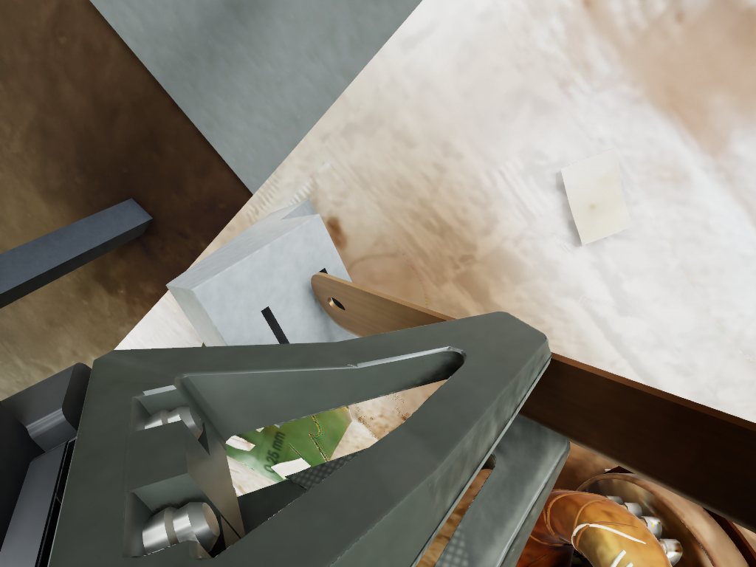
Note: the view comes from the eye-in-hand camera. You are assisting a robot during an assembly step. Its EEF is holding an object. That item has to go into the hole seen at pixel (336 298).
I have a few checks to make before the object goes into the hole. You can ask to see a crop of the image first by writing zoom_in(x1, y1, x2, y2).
zoom_in(230, 190, 460, 420)
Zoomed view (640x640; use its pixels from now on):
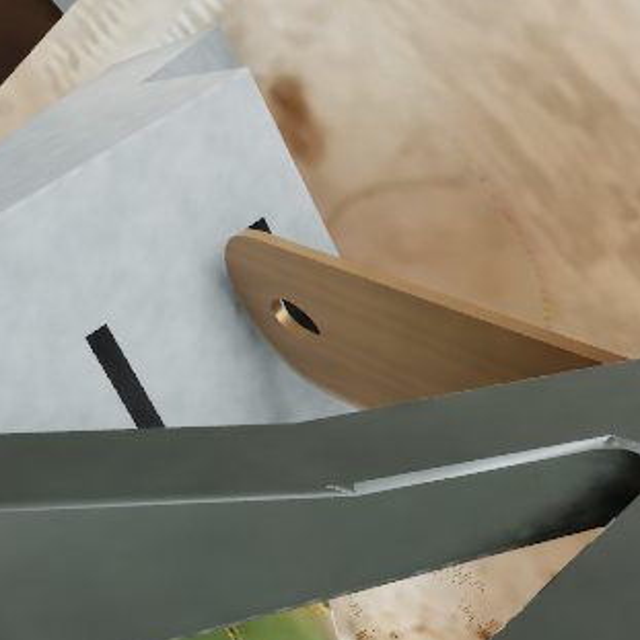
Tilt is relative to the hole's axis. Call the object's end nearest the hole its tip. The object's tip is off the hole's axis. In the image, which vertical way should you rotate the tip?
Down
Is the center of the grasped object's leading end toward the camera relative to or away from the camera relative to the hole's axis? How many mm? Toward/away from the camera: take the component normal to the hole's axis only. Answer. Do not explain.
Toward, 10 mm
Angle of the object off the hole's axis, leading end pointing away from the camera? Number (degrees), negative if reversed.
-3
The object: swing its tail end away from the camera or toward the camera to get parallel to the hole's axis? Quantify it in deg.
Toward, 3 deg
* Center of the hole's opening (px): (295, 302)
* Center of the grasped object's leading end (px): (240, 291)
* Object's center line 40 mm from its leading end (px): (453, 382)
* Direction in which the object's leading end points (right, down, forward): [-0.63, -0.21, 0.75]
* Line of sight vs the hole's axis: 33 deg
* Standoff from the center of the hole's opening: 2 mm
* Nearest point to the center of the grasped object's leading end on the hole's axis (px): (305, 303)
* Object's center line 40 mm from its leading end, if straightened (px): (447, 317)
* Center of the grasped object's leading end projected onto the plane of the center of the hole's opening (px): (230, 290)
